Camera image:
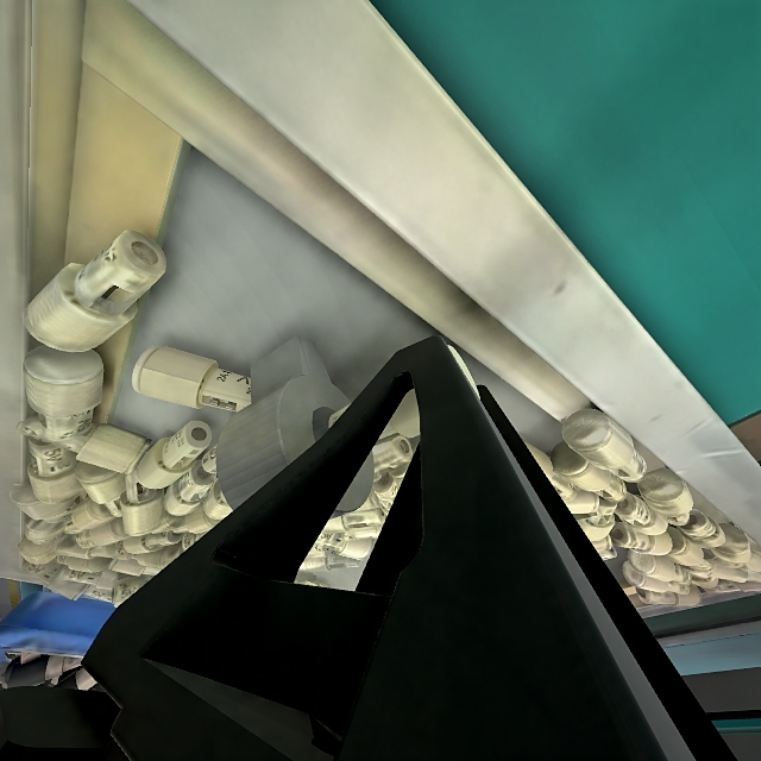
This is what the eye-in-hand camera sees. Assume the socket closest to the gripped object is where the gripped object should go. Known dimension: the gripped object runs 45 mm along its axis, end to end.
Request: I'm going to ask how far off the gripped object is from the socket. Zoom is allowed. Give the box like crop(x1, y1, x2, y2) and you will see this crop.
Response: crop(240, 310, 520, 590)
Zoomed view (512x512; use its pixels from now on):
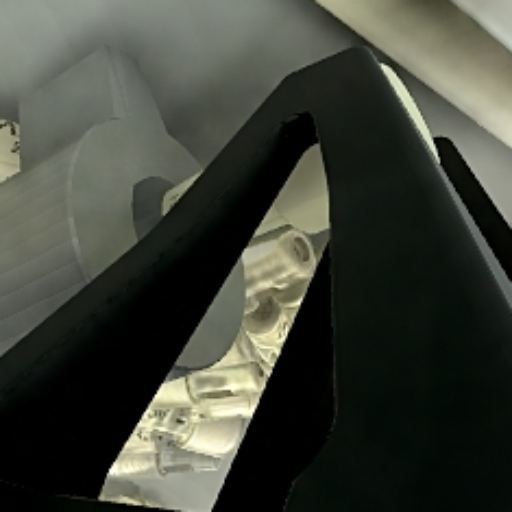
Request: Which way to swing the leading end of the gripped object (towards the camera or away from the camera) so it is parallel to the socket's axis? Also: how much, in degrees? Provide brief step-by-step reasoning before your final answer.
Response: Leading end at (184, 227)
30 mm back along its center line: (326, 158)
If it were straight, that would be at (329, 157)
The difference has a component of 2.9 px towards the camera
At about 1.68 px/mm, that's 2.9 / 1.68 = 1.7 mm
Its rear end leans asin(1.7 / 30) = 3° that way, so its leading end points away from the camera
Answer: 3 degrees towards
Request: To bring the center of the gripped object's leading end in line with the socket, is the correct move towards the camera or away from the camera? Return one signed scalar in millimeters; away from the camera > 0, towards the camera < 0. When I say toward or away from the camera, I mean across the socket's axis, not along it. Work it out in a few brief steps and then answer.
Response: Leading end at (184, 227), socket at (172, 232)
Gap along the axis ≈ 2.4 mm
Pushed straight in, it lands at (173, 232)
Its miss has a component of 1.4 px away from the camera
Scale that way ≈ 3.11 px/mm
Offset = 1.4 / 3.11 = 0.5 mm
Answer: -0.5
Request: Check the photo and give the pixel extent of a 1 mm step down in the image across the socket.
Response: 5.6
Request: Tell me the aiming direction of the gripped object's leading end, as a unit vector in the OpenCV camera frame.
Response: [-0.80, 0.44, 0.41]
